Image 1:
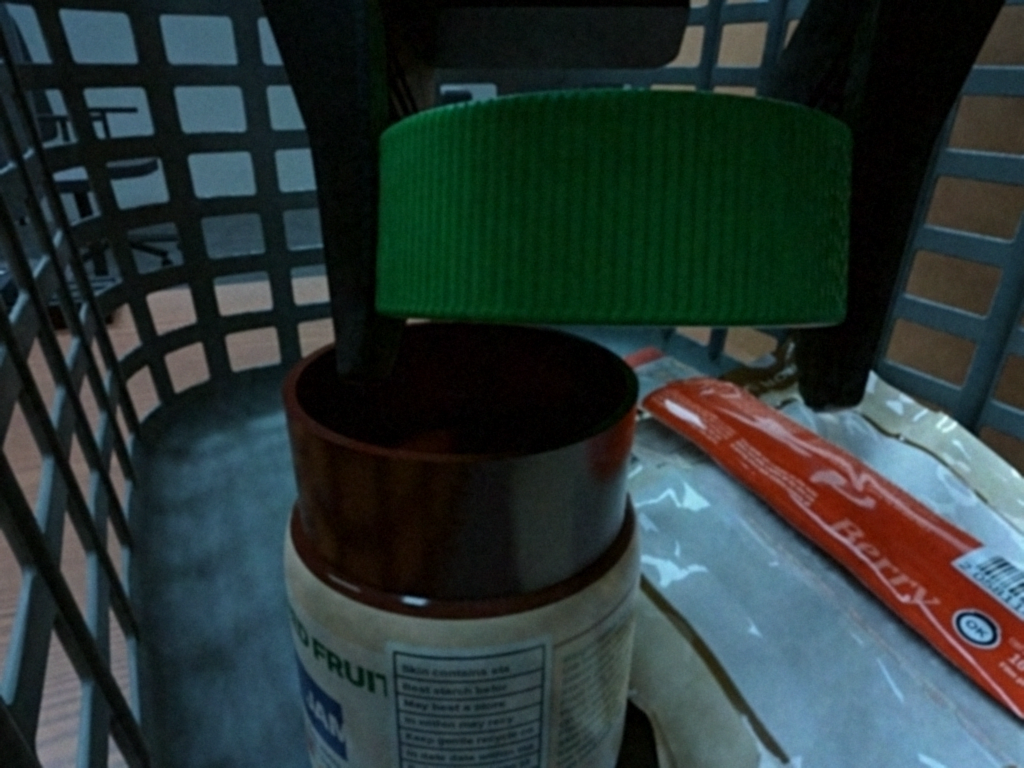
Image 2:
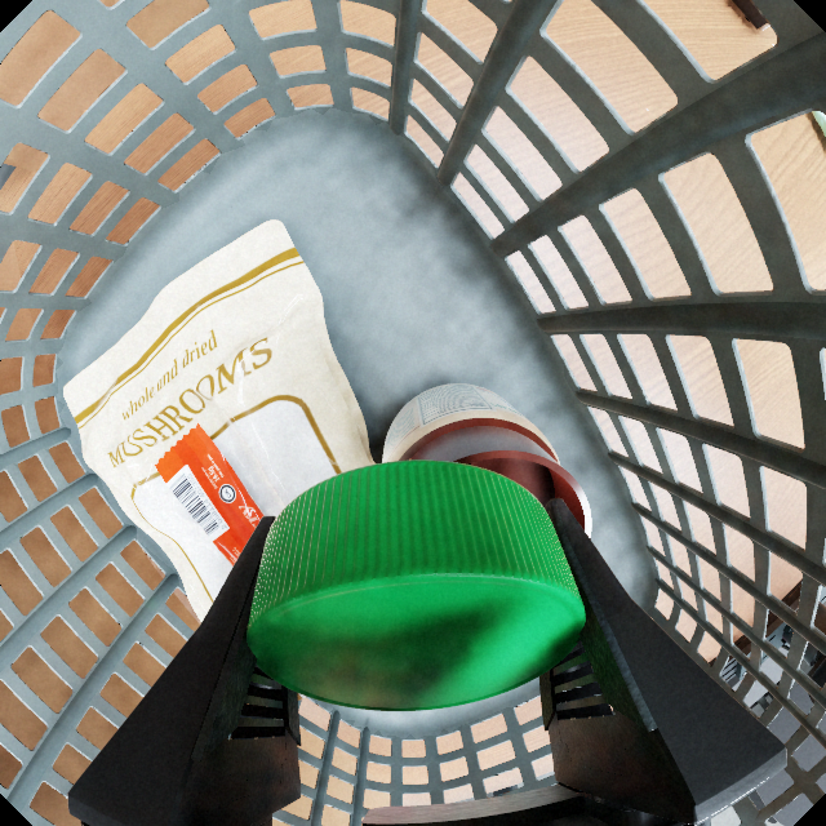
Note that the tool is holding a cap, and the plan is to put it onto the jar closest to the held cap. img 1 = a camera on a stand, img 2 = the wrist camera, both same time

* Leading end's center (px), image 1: [600, 316]
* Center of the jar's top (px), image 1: [463, 372]
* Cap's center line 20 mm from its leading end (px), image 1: [604, 181]
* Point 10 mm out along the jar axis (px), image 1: [462, 316]
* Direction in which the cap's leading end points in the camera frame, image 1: [-0.01, 0.99, 0.13]
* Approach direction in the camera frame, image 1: [-0.01, 0.91, 0.41]
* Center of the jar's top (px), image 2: [492, 552]
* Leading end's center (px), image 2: [411, 573]
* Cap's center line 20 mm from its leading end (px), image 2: [417, 649]
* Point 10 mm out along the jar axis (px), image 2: [501, 573]
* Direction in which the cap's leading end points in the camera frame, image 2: [-0.06, -0.50, 0.86]
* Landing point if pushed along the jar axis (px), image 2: [410, 544]
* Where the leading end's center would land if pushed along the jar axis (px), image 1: [596, 389]
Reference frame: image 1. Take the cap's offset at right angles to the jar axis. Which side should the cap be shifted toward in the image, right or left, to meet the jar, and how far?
Left, 21.7 mm
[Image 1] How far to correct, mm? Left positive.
21.7 mm
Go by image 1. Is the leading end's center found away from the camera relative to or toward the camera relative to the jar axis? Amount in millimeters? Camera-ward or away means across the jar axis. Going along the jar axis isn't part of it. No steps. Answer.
Toward, 5.7 mm
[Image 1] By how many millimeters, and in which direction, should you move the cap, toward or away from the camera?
5.7 mm away from the camera
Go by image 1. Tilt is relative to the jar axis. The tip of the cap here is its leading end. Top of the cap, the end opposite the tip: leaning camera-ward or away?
Away
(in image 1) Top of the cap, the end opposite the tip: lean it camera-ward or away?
Camera-ward
